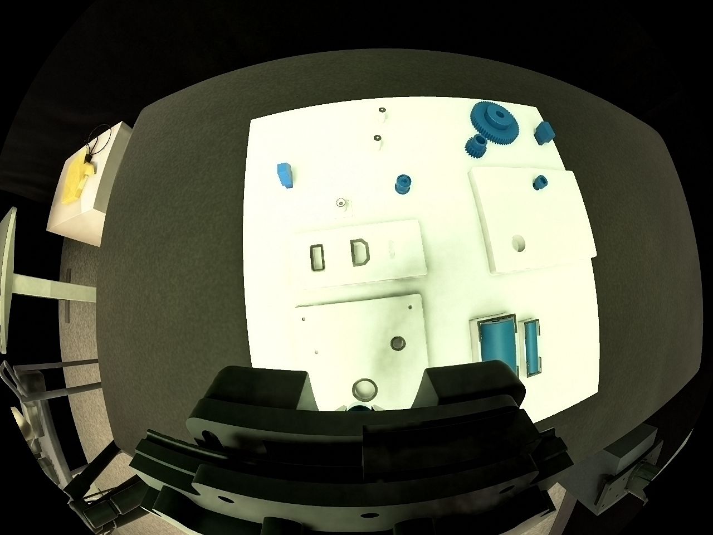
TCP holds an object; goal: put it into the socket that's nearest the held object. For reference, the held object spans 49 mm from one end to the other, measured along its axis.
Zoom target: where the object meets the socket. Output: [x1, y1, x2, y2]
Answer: [320, 330, 420, 430]
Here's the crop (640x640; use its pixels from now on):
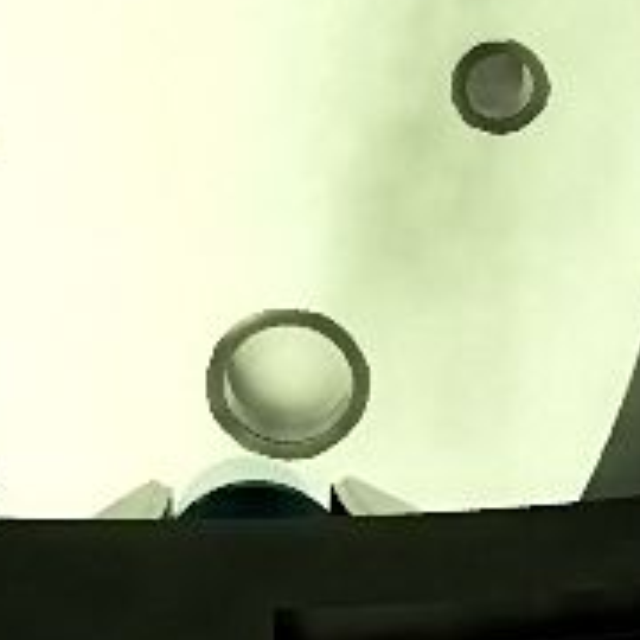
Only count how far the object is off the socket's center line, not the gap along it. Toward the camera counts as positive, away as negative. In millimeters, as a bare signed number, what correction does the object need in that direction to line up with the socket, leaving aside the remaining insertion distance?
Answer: 5.6
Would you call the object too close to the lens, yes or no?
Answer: No
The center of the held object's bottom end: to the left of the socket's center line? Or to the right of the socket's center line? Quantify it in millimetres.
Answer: Left, 3.6 mm
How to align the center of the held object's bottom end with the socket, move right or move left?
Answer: Right
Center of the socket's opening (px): [288, 385]
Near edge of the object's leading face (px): [252, 455]
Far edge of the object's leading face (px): [242, 590]
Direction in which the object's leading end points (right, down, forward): [-0.01, 0.46, 0.89]
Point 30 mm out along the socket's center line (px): [284, 464]
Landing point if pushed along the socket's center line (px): [258, 422]
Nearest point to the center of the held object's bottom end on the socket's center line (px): [283, 481]
